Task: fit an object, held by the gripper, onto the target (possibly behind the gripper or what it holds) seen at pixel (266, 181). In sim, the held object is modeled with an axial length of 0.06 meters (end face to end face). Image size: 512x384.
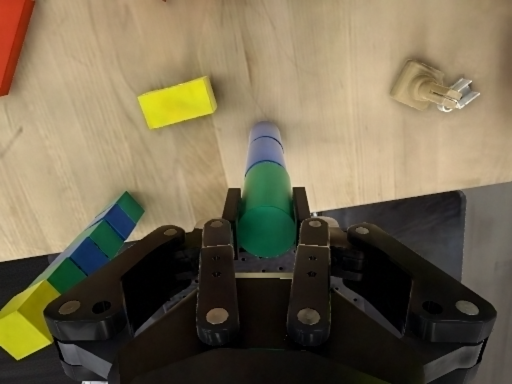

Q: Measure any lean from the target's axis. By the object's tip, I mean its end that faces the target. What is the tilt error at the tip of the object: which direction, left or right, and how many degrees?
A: Right, 2°

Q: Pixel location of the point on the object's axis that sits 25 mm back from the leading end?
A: (267, 200)

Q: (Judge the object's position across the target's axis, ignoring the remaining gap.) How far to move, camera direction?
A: 2.4 mm away from the camera.

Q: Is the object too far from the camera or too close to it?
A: Too close to the camera, by 2.4 mm.

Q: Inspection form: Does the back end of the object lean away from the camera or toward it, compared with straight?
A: The back end leans 2° away from the camera.

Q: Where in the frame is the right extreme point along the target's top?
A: (288, 179)

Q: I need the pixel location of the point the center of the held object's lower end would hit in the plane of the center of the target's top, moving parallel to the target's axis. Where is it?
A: (267, 177)

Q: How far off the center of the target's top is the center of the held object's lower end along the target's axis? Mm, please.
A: 10.2 mm

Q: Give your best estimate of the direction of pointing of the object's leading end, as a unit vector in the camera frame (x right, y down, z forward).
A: [0.04, -0.42, 0.91]

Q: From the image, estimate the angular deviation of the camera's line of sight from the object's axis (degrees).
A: 23

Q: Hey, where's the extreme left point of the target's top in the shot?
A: (244, 182)

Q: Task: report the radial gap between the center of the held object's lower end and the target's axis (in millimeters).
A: 2.4
